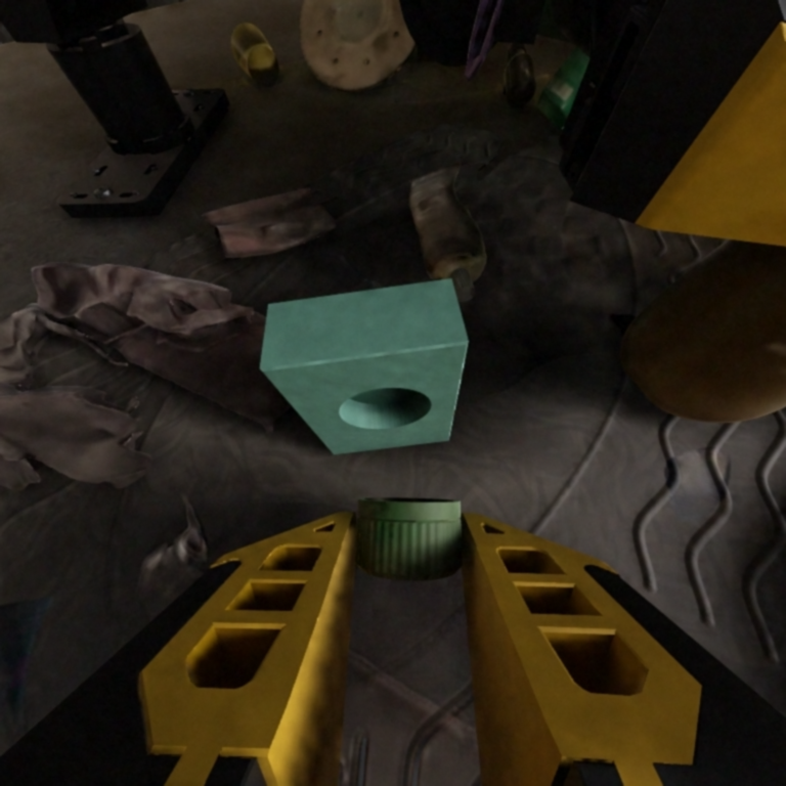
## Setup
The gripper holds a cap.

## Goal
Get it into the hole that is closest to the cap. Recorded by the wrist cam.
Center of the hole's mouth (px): [385, 410]
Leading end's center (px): [408, 499]
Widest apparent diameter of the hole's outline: 92 px
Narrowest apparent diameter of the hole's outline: 40 px
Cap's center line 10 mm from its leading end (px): [408, 538]
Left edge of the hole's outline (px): [339, 415]
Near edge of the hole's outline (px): [382, 388]
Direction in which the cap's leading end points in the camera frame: [0.02, -0.96, 0.29]
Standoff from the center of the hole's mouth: 2.86 cm
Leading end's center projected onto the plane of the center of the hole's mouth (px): [398, 409]
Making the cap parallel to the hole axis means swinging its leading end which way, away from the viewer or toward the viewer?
Away
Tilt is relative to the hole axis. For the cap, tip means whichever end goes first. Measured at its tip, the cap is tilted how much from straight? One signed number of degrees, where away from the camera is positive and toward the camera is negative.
-12°
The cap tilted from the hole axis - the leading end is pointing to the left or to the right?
Right
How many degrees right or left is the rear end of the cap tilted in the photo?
7° left.
